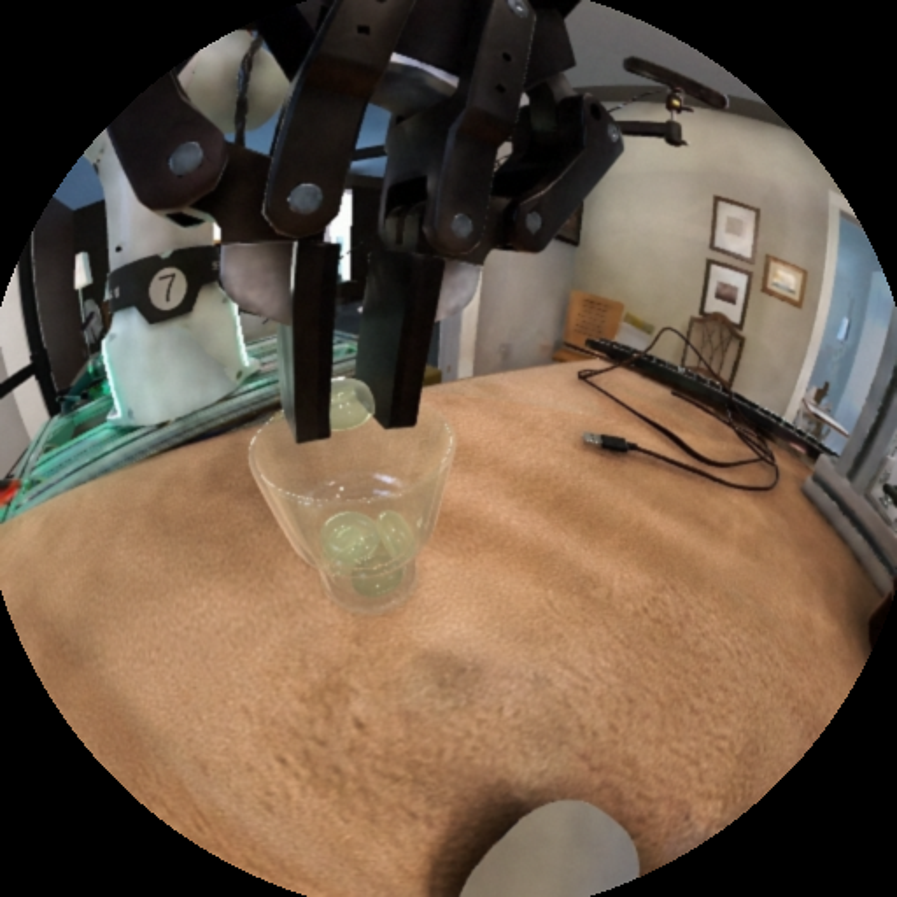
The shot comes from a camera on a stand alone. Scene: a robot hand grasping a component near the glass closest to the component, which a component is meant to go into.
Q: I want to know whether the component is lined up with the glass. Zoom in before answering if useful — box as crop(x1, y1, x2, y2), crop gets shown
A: crop(230, 260, 570, 600)
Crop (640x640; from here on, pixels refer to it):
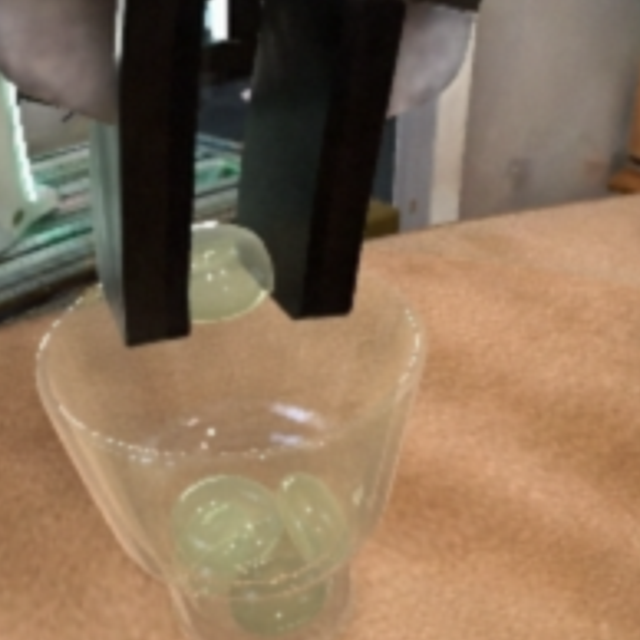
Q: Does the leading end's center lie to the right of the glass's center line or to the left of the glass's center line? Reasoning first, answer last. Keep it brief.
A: Leading end at (208, 295), glass at (228, 326)
Gap along the axis ≈ 4.1 mm
Pushed straight in, it lands at (211, 323)
Its miss has a component of 16.3 px left
Scale that way ≈ 7.59 px/mm
Offset = 16.3 / 7.59 = 2.1 mm
Answer: Left
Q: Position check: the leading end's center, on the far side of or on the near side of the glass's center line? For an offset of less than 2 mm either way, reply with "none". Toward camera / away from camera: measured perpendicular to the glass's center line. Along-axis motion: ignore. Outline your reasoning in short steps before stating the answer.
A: Leading end at (208, 295), glass at (228, 326)
Gap along the axis ≈ 4.1 mm
Pushed straight in, it lands at (211, 323)
Its miss has a component of 4.2 px to the far side
Scale that way ≈ 3.8 px/mm
Offset = 4.2 / 3.8 = 1.1 mm
Answer: none
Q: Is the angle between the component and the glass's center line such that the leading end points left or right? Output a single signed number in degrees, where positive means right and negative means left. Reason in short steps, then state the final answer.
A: Leading end at (208, 295)
10 mm back along its center line: (206, 221)
If it were straight, that would be at (202, 221)
The difference has a component of 4.0 px right
At about 8.21 px/mm, that's 4.0 / 8.21 = 0.5 mm
Its rear end leans asin(0.5 / 10) = 3° that way, so its leading end points left
Answer: -3
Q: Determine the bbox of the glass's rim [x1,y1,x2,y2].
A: [47, 252, 415, 450]
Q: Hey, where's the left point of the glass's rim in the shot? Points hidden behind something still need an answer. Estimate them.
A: (49, 346)
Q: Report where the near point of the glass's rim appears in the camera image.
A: (245, 449)
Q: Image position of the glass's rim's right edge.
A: (406, 308)
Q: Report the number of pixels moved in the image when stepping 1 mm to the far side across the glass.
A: 3.8
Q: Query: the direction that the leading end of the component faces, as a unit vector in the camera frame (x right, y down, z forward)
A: [-0.12, 0.84, 0.53]
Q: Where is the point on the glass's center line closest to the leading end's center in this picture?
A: (225, 297)
